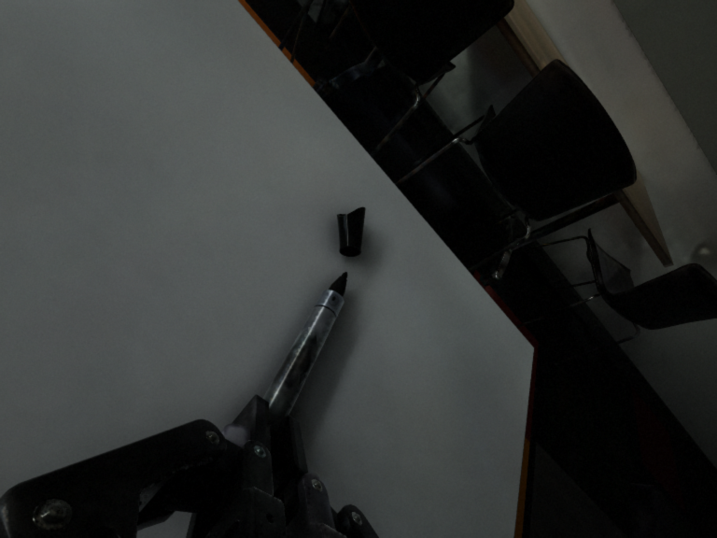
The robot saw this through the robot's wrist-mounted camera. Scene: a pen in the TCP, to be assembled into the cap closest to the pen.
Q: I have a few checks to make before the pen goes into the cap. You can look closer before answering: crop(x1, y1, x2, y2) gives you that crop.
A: crop(290, 240, 390, 340)
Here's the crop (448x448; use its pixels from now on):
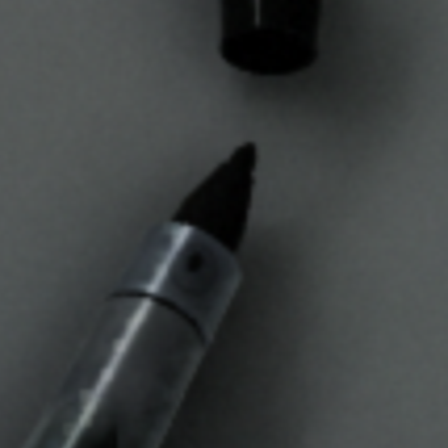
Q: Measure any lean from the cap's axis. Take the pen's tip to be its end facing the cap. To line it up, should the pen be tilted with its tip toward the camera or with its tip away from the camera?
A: Tilt it 14° with its tip toward the camera.
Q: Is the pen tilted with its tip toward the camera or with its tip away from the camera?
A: It's tilted 14° with its tip away from the camera.
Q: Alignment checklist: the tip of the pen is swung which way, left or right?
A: right
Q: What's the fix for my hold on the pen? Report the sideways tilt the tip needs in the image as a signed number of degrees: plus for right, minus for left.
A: -19°
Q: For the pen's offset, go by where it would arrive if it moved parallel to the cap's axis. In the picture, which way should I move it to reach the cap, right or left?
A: right
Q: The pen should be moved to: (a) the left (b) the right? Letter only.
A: b
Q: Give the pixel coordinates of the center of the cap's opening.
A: [268, 51]
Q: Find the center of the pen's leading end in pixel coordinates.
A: [251, 144]
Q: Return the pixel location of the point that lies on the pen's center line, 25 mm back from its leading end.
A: [187, 266]
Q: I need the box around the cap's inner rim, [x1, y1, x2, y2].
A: [225, 29, 311, 72]
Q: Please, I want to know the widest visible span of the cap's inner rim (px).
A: 85
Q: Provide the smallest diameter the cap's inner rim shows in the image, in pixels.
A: 43
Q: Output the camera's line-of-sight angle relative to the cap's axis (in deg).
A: 60
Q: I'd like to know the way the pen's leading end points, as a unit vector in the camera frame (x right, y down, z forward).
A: [0.34, -0.69, 0.64]
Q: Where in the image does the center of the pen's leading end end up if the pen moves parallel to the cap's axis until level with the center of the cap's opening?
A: [257, 50]
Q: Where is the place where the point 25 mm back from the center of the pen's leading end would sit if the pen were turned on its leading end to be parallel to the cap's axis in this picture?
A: [242, 297]
